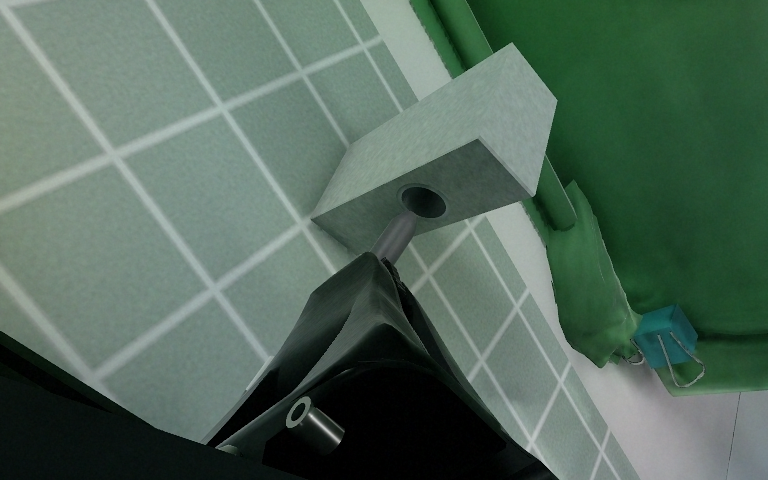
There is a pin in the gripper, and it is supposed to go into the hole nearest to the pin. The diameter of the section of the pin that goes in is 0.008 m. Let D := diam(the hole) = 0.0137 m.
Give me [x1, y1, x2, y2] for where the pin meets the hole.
[340, 160, 460, 280]
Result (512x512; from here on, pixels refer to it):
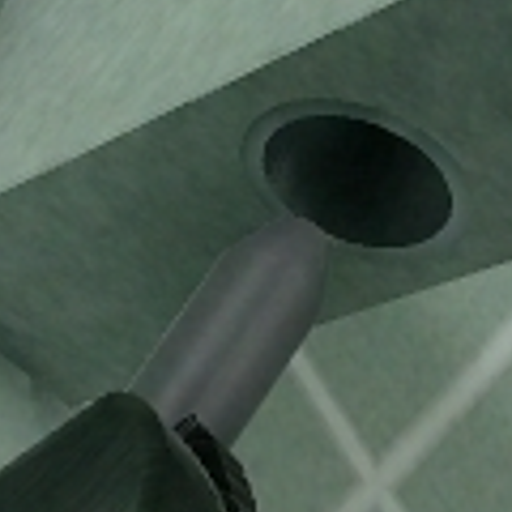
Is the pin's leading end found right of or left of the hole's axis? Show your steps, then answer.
Leading end at [307, 232], hole at [356, 183]
Gap along the axis ≈ 4.2 mm
Pushed straight in, it lands at [325, 187]
Its miss has a component of 26.9 px left
Scale that way ≈ 14.32 px/mm
Offset = 26.9 / 14.32 = 1.9 mm
Final answer: Left
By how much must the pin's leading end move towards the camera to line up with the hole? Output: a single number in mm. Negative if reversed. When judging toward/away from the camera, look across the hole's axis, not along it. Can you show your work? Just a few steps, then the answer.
Leading end at [307, 232], hole at [356, 183]
Gap along the axis ≈ 4.2 mm
Pushed straight in, it lands at [325, 187]
Its miss has a component of 14.3 px farther from the camera
Scale that way ≈ 8.62 px/mm
Offset = 14.3 / 8.62 = 1.7 mm
Final answer: +1.7
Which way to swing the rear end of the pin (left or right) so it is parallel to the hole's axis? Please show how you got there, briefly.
Leading end at [307, 232]
10 mm back along its center line: [232, 341]
If it were straight, that would be at [261, 346]
The difference has a component of 29.2 px left
At about 14.93 px/mm, that's 29.2 / 14.93 = 2.0 mm
Its rear end leans asin(2.0 / 10) = 12° that way, so its leading end points right
Final answer: Right
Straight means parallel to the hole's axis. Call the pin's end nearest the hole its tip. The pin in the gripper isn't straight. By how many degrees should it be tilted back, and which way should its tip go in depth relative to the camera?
8°, tip away from the camera
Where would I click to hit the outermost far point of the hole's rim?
[334, 237]
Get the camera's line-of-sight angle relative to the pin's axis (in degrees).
63°
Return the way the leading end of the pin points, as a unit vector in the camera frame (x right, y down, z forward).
[0.53, -0.76, 0.38]
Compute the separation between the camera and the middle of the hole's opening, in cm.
14.3 cm
